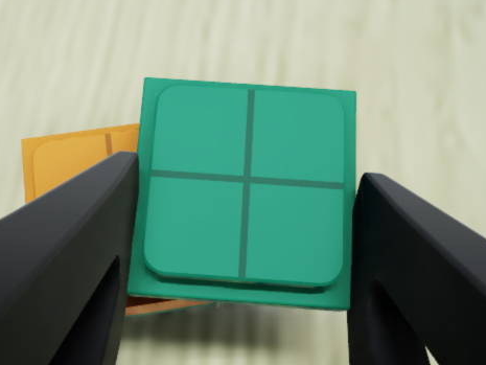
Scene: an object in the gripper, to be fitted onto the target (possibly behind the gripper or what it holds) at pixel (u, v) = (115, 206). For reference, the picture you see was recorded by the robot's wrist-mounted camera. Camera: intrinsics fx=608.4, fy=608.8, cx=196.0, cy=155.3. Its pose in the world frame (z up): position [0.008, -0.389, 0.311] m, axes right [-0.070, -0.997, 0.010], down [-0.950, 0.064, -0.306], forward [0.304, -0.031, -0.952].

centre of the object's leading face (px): (240,200)
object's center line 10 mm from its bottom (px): (244,186)
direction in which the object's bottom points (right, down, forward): [0.00, 0.26, 0.96]
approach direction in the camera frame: [-0.01, 0.31, 0.95]

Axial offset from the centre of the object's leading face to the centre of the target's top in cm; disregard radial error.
Unclear from nearly end-on: roughly 0 to 1 cm. A side view would help.
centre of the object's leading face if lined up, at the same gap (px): (112,199)
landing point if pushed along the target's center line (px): (237,207)

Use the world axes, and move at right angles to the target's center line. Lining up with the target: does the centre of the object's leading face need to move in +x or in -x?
+x

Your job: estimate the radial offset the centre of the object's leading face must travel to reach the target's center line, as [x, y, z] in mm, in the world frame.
[1.5, 20.0, 0.0]

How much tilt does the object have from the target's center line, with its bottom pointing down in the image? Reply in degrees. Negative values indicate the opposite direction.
-3

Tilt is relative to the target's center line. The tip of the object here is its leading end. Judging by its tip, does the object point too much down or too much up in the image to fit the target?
up

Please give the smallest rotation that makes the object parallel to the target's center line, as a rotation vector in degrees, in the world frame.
[1, 3, 0]

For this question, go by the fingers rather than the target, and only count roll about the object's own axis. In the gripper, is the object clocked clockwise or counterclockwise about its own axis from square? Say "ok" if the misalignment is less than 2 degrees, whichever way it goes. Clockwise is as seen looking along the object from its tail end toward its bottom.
ok

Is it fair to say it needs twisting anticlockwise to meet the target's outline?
Yes

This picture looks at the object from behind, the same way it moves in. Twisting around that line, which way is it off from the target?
Clockwise.
